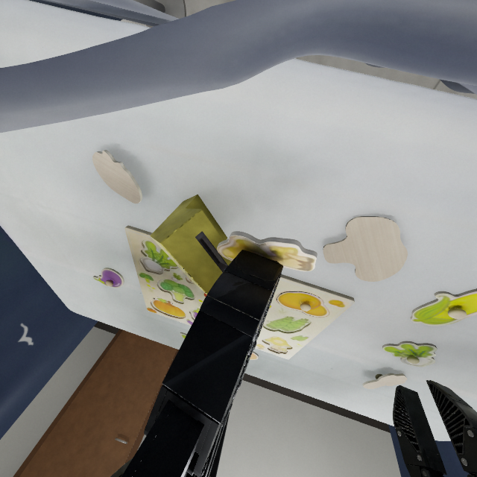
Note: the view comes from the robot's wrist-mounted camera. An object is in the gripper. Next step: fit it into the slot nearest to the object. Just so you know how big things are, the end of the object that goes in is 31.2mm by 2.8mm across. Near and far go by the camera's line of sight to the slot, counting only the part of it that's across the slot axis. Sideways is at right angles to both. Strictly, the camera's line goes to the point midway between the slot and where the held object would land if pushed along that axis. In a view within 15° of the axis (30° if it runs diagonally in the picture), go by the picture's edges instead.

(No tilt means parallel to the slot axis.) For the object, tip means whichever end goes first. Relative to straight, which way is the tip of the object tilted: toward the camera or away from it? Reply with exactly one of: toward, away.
toward
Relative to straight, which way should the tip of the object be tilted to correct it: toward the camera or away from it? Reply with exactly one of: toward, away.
away
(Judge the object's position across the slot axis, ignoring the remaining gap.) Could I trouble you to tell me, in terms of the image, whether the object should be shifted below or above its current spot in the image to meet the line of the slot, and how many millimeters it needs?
Below, 2.2 mm
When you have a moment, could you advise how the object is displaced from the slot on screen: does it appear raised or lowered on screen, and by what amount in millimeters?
Raised, 2.2 mm
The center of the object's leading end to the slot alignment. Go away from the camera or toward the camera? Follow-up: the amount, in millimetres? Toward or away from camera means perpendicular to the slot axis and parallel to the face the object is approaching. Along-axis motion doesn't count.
away, 1.0 mm
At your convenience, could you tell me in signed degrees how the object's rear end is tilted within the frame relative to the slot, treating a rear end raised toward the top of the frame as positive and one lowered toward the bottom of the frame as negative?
+16.3°
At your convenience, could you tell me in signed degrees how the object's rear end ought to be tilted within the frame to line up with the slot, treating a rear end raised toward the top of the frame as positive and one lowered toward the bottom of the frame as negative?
-16.3°
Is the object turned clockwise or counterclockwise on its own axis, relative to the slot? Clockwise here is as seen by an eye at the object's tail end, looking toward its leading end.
counterclockwise
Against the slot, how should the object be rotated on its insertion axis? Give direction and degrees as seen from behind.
Clockwise 17.2°
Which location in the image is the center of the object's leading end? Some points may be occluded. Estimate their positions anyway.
(222, 254)
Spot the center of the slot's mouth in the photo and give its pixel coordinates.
(213, 253)
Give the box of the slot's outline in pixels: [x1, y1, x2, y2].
[198, 234, 227, 271]
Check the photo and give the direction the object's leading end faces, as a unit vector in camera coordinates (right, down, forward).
[-0.76, 0.05, 0.65]
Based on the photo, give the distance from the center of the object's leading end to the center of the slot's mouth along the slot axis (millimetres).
13.5 mm
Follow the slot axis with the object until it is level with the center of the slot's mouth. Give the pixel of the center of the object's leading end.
(214, 250)
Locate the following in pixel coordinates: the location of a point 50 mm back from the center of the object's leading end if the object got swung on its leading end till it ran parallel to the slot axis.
(269, 274)
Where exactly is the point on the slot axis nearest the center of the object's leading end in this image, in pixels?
(222, 257)
